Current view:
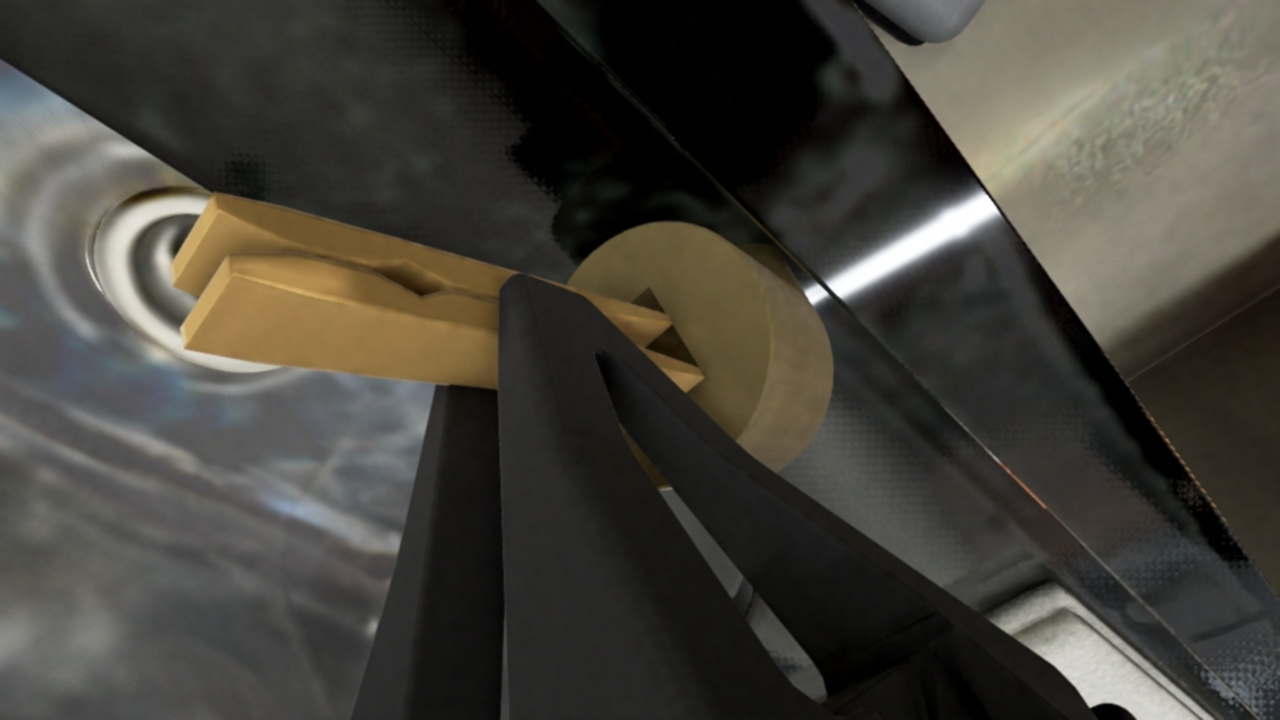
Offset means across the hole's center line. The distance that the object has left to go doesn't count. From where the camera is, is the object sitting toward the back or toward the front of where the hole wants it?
front
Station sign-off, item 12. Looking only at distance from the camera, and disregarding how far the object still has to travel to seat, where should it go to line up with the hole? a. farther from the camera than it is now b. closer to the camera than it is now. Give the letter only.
a
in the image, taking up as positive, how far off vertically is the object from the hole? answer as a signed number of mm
-1 mm
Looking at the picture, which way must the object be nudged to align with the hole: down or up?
Up
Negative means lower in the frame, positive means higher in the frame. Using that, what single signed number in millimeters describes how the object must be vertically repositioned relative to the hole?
+1 mm
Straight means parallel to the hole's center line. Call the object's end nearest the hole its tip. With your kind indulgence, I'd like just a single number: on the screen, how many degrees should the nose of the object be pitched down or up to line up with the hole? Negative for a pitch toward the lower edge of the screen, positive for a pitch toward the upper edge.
-2°
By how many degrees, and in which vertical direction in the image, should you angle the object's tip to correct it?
2° down
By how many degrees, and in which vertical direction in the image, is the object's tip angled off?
2° up
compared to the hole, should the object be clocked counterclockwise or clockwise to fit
counterclockwise
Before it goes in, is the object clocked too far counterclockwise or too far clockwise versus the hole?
clockwise
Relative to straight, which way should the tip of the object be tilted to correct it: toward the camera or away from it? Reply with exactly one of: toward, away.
away
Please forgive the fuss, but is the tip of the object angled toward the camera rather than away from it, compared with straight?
Yes
